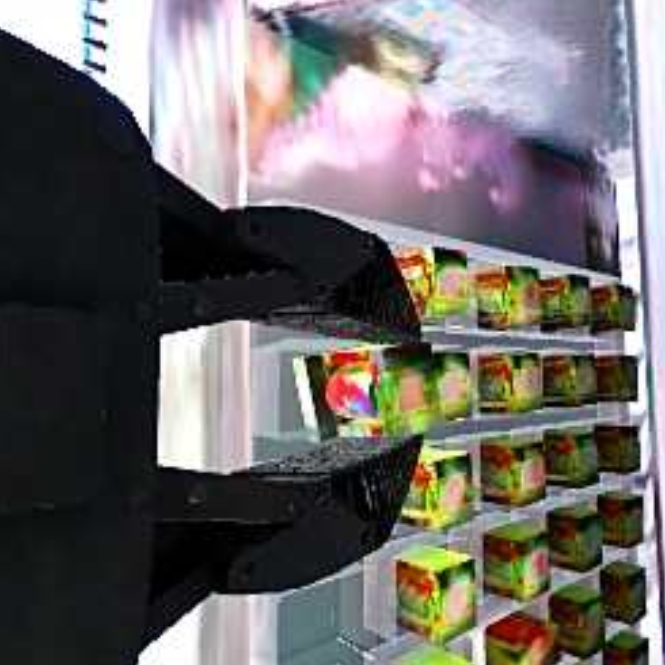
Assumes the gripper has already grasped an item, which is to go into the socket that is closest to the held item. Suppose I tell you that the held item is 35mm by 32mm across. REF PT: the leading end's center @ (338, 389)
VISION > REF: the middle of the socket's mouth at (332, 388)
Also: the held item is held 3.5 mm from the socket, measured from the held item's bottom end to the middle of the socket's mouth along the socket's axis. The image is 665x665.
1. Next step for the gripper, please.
Twist the item 11.3° clockwise, as seen from its tail end. Then push it straight in.
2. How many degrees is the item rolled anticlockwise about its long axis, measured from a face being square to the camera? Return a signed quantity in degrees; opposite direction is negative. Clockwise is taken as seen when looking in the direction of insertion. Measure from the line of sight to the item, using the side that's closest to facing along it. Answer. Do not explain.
12.5
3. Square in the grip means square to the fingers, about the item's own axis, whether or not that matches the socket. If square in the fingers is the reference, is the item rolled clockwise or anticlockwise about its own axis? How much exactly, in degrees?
Anticlockwise, 11.4°
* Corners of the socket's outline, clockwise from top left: (279, 337), (377, 341), (378, 432), (278, 443)
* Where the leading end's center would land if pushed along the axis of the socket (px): (334, 389)
